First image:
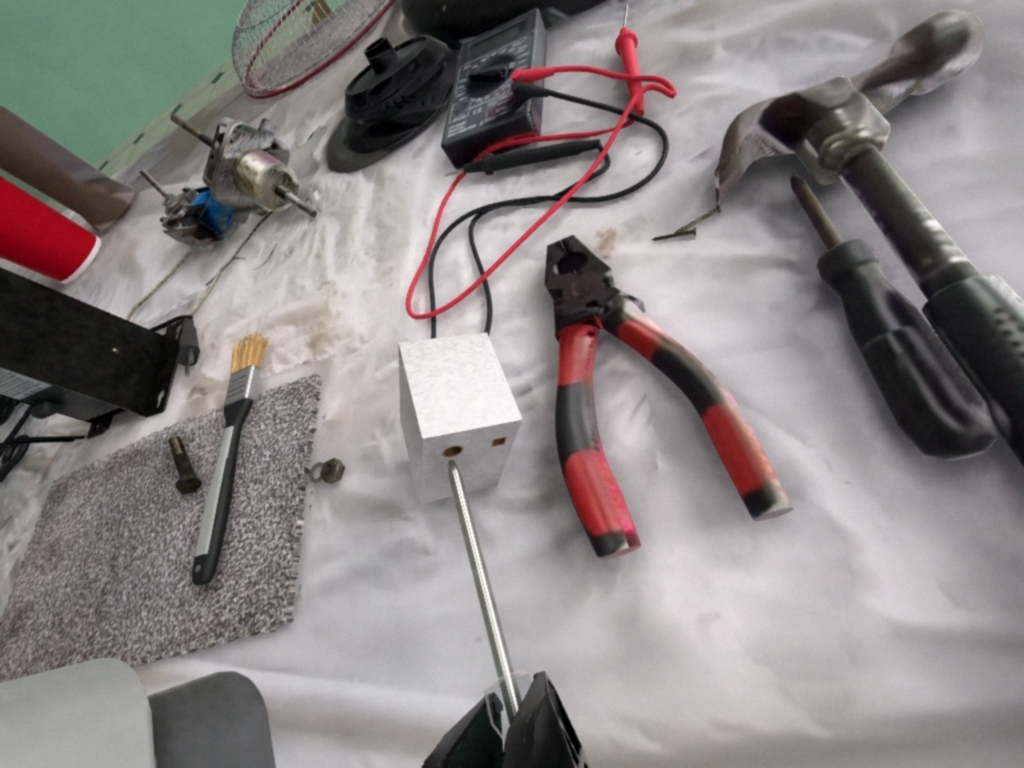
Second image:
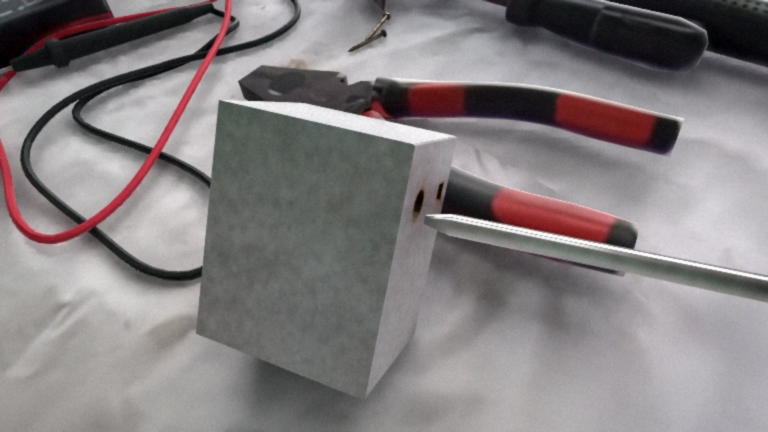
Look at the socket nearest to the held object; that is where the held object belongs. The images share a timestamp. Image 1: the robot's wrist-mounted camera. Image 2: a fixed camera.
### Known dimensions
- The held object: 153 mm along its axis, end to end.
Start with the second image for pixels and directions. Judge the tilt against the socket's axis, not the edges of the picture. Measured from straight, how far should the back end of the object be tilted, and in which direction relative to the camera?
3°, away from the camera

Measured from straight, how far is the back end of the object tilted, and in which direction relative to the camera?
3°, toward the camera

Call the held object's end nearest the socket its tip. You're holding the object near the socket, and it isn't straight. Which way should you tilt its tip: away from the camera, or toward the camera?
toward

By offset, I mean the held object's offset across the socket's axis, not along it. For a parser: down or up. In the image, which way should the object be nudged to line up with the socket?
up

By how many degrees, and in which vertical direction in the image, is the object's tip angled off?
4° down

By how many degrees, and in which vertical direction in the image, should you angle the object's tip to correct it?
4° up

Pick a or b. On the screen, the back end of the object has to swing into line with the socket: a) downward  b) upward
a
